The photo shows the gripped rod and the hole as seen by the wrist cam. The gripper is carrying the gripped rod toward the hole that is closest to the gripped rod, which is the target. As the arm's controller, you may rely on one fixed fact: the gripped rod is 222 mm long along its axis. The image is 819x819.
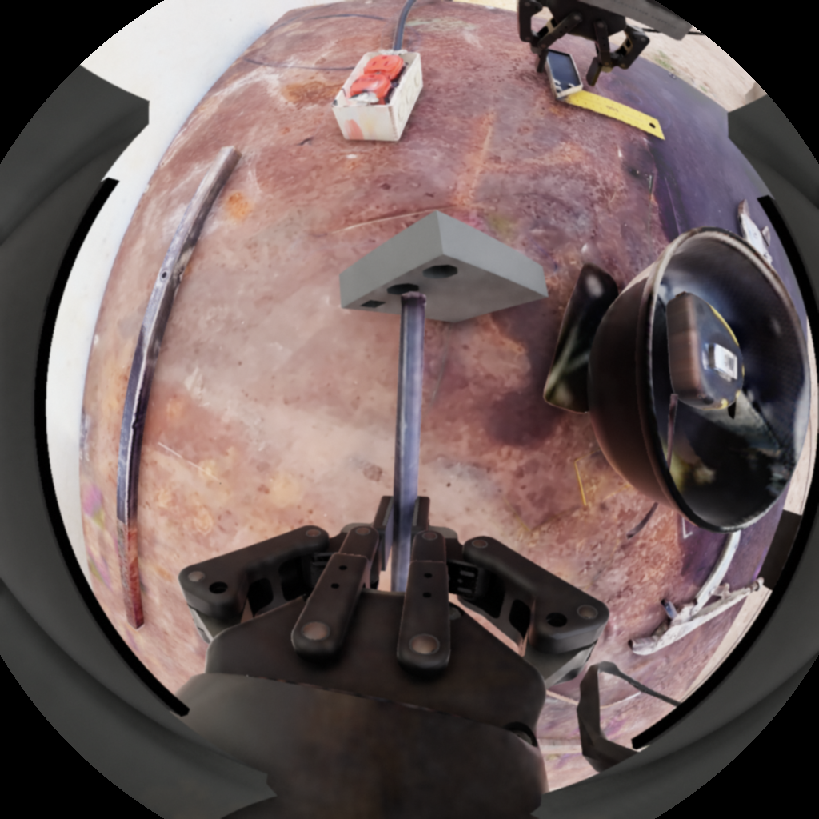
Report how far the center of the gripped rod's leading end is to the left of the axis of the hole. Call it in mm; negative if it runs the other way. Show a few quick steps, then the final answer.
Leading end at (413, 294), hole at (402, 289)
Gap along the axis ≈ 2.9 mm
Pushed straight in, it lands at (413, 288)
Its miss has a component of 10.3 px to the right
Scale that way ≈ 2.03 px/mm
Offset = 10.3 / 2.03 = 5.1 mm
So: -5.1
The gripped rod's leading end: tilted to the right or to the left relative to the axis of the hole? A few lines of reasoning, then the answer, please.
Leading end at (413, 294)
50 mm back along its center line: (409, 395)
If it were straight, that would be at (424, 394)
The difference has a component of 14.8 px to the left
At about 2.1 px/mm, that's 14.8 / 2.1 = 7.0 mm
Its rear end leans asin(7.0 / 50) = 8° that way, so its leading end points to the right
So: right
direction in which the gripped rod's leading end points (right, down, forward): [0.04, -1.00, -0.02]
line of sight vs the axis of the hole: 70°
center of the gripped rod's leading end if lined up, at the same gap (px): (403, 294)
